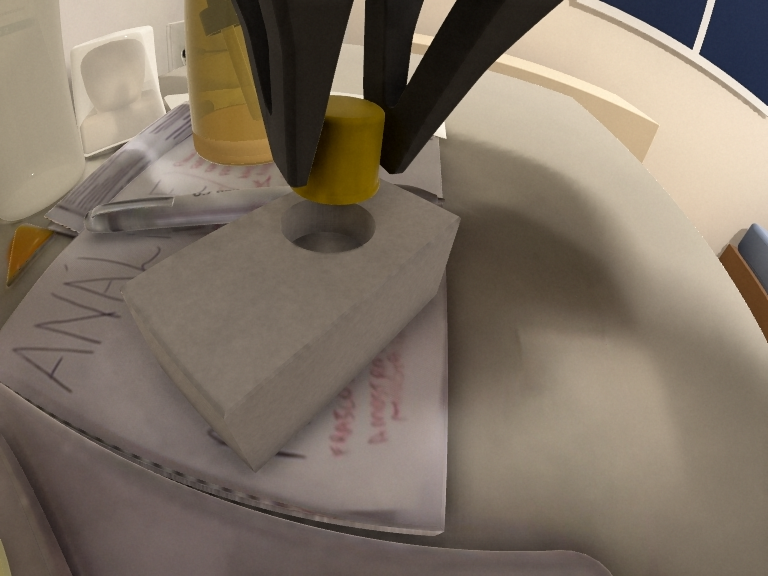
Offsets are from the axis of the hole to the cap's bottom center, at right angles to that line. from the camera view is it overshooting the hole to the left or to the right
to the right

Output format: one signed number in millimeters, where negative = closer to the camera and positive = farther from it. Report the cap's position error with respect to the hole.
5.6

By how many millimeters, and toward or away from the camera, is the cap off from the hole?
5.6 mm away from the camera.

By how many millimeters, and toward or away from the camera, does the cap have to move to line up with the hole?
5.6 mm toward the camera.
